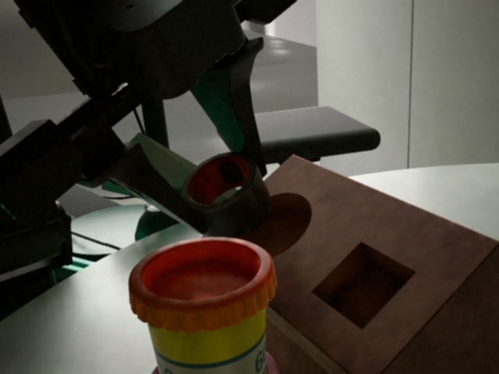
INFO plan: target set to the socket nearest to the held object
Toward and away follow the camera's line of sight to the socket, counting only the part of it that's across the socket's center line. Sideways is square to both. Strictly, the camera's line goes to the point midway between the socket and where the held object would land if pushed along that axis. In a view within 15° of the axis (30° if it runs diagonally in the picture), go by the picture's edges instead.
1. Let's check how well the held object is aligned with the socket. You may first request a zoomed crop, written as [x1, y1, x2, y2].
[140, 110, 340, 310]
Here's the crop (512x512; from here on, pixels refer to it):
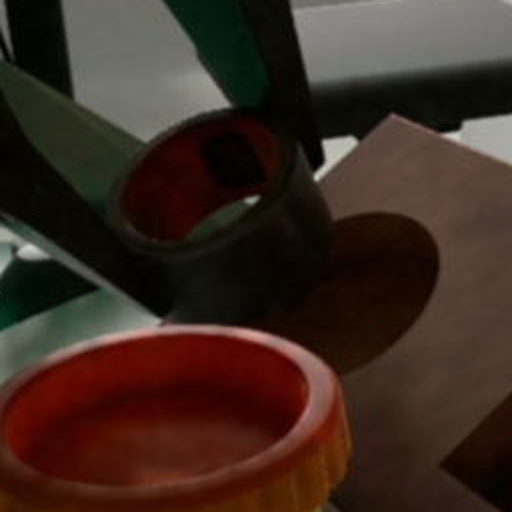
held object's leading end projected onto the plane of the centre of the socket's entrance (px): (267, 293)
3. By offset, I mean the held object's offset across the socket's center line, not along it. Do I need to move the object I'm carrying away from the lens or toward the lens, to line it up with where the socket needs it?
I need to move it toward the lens.
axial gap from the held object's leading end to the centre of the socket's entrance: 0.0134 m
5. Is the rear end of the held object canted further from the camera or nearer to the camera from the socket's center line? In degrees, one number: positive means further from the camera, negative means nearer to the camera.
-6
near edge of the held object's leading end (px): (277, 314)
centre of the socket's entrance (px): (335, 294)
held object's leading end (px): (241, 255)
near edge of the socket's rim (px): (380, 356)
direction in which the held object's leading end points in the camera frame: [0.35, 0.69, 0.63]
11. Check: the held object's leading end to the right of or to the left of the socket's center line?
left
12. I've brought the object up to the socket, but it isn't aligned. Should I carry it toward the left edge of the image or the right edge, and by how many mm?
The right edge, 12.9 mm
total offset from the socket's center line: 0.0195 m
